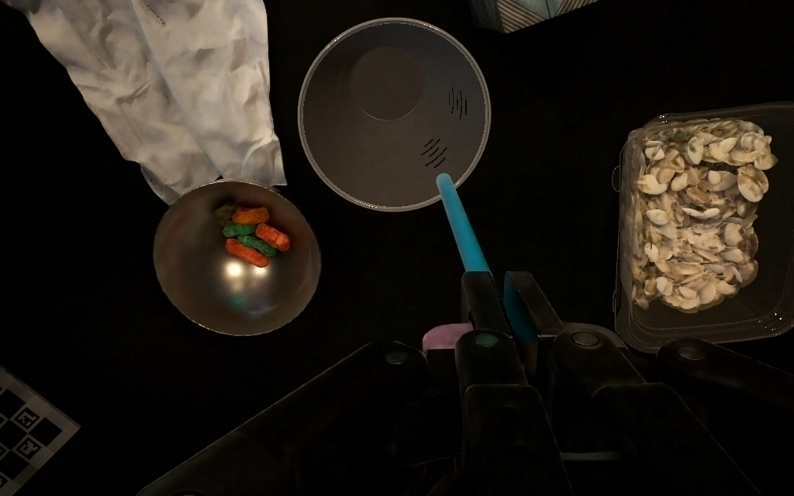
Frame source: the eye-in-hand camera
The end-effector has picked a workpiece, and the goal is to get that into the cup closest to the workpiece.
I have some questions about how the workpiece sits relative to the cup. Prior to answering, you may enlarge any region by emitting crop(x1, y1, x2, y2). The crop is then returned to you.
crop(270, 0, 690, 420)
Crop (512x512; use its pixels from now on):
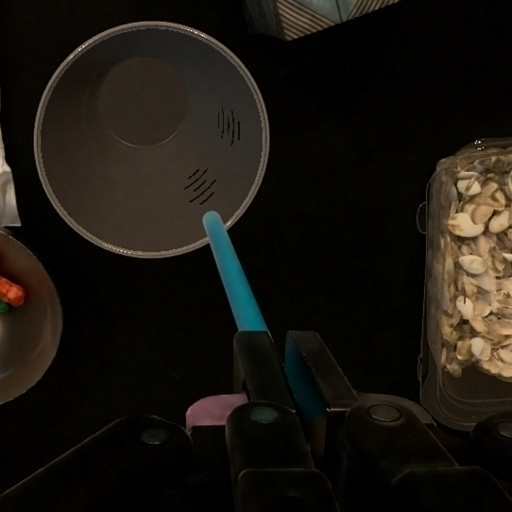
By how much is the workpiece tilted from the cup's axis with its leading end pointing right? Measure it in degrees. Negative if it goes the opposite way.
0
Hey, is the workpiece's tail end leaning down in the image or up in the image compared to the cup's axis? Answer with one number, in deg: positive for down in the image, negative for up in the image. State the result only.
1
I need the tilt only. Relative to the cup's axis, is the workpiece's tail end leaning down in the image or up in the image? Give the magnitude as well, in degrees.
1 deg down
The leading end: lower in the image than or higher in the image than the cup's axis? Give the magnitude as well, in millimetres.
23.9 mm lower
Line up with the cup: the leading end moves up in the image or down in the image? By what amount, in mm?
23.9 mm up
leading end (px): (211, 219)
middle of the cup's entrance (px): (152, 146)
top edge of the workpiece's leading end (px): (211, 210)
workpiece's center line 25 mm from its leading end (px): (218, 237)
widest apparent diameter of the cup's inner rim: 227 px
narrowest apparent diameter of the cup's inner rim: 223 px
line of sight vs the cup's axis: 9 deg
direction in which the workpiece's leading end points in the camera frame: [-0.03, -0.36, 0.93]
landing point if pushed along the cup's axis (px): (204, 202)
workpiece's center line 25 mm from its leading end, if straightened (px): (218, 235)
